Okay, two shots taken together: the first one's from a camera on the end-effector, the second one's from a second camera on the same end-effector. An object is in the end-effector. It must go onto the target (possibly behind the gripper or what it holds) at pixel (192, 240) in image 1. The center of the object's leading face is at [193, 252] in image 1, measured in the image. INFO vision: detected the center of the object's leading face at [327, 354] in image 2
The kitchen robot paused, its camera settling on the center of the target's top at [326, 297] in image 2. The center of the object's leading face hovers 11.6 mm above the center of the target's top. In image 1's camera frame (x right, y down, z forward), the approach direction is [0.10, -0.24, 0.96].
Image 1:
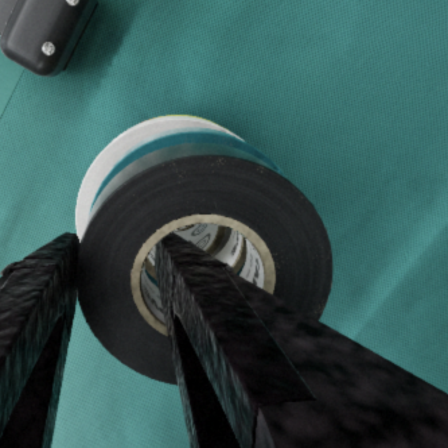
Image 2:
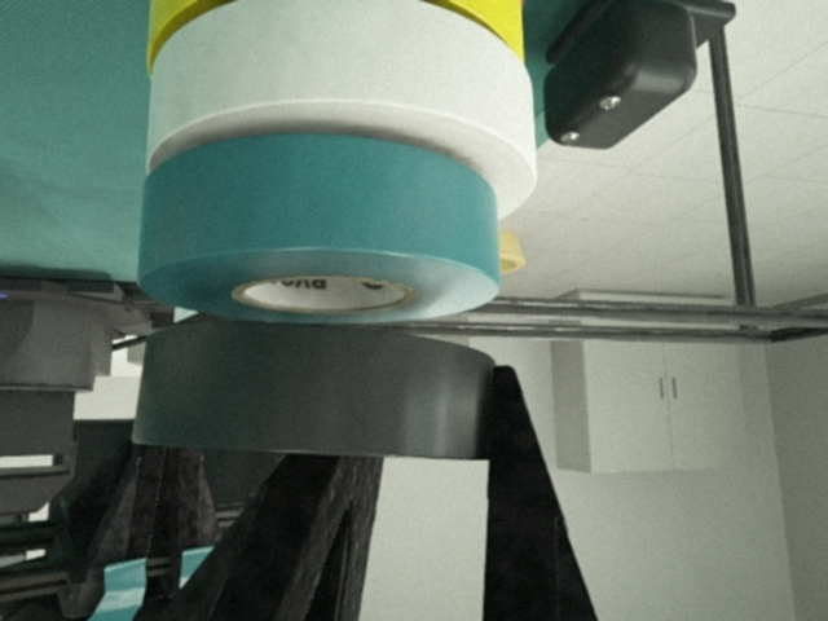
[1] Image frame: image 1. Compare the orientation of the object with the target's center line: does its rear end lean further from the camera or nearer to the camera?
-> further

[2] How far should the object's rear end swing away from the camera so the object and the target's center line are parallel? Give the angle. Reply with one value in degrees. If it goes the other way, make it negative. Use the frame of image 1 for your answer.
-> -3.7

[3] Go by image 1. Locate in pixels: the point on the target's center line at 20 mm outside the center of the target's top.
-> [197, 263]

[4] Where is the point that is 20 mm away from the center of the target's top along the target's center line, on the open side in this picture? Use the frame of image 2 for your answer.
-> [325, 397]

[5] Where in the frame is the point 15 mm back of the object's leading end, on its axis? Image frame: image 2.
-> [321, 431]

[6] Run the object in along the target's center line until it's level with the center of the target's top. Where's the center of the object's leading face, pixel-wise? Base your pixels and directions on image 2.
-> [328, 297]

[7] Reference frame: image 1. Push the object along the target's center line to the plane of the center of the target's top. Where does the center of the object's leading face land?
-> [190, 240]
